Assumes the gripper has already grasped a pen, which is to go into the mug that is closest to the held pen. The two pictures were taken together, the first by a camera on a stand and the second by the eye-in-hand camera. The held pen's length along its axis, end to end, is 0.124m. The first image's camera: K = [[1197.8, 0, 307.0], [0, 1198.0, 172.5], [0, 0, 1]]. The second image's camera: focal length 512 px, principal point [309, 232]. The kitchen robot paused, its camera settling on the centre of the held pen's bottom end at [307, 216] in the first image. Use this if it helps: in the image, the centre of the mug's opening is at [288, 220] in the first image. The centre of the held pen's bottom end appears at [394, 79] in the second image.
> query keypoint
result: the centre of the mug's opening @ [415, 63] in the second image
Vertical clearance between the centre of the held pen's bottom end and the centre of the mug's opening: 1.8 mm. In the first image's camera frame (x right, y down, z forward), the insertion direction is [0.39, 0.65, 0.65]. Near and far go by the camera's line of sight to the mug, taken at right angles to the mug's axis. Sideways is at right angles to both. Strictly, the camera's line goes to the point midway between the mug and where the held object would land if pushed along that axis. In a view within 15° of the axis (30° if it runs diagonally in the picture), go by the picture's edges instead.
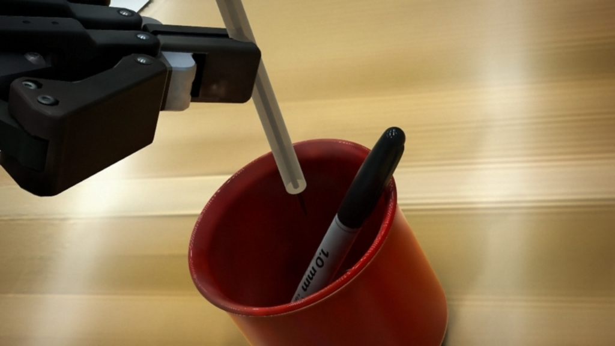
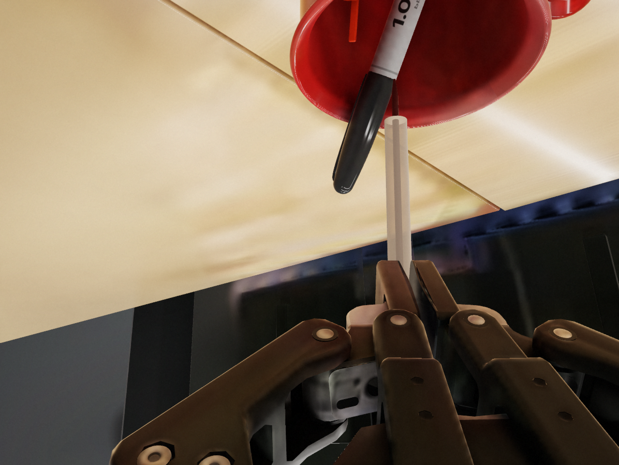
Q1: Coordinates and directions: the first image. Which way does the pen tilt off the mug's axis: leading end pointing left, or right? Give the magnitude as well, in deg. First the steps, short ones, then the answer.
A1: Leading end at [307, 216]
50 mm back along its center line: [271, 119]
If it were straight, that would be at [253, 129]
The difference has a component of 20.6 px right
At about 2.76 px/mm, that's 20.6 / 2.76 = 7.5 mm
Its tail end leans asin(7.5 / 50) = 9° that way, so its leading end points left
Final answer: Left, 9 deg
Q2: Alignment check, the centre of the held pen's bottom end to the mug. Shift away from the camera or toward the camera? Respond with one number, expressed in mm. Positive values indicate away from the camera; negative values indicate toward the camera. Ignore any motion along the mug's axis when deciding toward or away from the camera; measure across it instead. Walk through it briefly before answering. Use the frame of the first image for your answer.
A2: The first image: leading end at [307, 216], mug at [288, 220]
The second image: leading end at [394, 79], mug at [415, 63]
Let g be the gap along the axis, d the offset away from the first image's camera, and s the offset to the right in the first image
s ≈ 6.9 mm
In the first image it looks -2.6 mm out along the axis: 0.74 g + 0.67 d - 0.01 s = -2.6
In the second image it looks -7.8 mm across the axis (right is positive): 0.95 d - 0.33 s = -7.8
Solving: g = 1.8 mm, d = -5.8 mm
Final answer: 5.8
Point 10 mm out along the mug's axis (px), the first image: [278, 203]
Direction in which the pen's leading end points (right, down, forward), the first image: [0.25, 0.72, 0.64]
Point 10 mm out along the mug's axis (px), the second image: [417, 87]
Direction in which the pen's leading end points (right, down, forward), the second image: [0.01, -0.98, 0.20]
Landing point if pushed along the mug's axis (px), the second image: [394, 75]
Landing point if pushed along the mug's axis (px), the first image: [308, 219]
